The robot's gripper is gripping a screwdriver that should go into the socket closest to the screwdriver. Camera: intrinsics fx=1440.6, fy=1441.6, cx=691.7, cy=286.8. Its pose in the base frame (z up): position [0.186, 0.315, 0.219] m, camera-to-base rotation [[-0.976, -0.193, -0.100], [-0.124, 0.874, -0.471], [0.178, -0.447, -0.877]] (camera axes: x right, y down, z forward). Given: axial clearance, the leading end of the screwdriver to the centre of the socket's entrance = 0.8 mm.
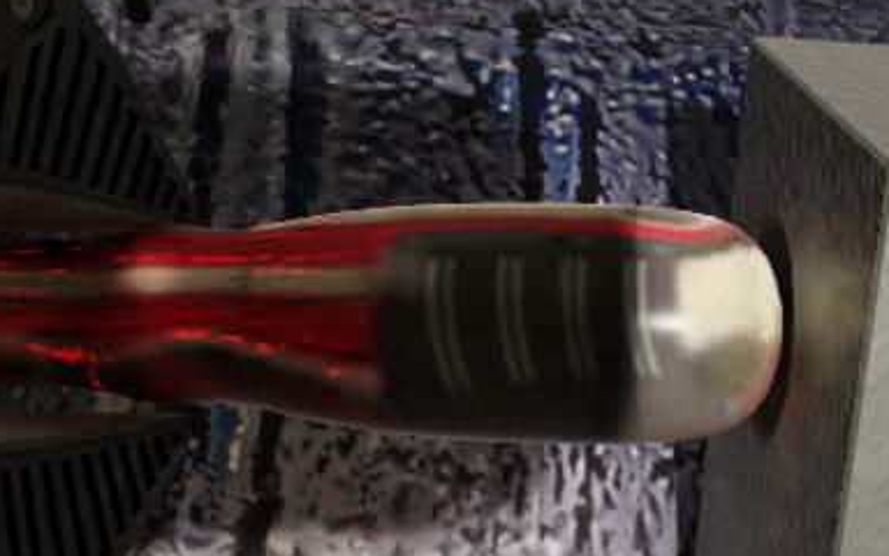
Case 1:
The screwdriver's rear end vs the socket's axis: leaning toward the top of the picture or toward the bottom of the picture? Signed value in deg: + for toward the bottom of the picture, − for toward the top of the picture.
1
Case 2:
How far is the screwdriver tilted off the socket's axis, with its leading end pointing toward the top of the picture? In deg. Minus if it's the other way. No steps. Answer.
1
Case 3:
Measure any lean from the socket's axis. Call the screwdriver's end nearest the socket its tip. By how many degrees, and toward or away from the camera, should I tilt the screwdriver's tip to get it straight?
13 degrees, away from the camera.
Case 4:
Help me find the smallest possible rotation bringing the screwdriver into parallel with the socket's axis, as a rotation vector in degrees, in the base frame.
[2, -12, 5]
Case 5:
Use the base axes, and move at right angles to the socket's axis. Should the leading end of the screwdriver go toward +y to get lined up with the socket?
No
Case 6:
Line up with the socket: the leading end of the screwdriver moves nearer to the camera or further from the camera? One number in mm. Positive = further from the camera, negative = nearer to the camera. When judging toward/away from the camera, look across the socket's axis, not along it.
13
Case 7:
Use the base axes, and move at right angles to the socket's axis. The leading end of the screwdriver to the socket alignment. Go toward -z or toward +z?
-z
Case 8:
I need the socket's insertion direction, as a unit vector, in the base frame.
[-0.98, -0.18, 0.00]
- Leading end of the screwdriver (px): [782, 328]
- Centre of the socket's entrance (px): [765, 325]
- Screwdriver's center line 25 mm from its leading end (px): [595, 325]
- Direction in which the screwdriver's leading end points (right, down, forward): [1.00, 0.02, -0.04]
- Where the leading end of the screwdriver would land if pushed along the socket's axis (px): [788, 328]
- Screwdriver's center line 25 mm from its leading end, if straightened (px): [595, 322]
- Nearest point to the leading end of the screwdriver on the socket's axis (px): [759, 325]
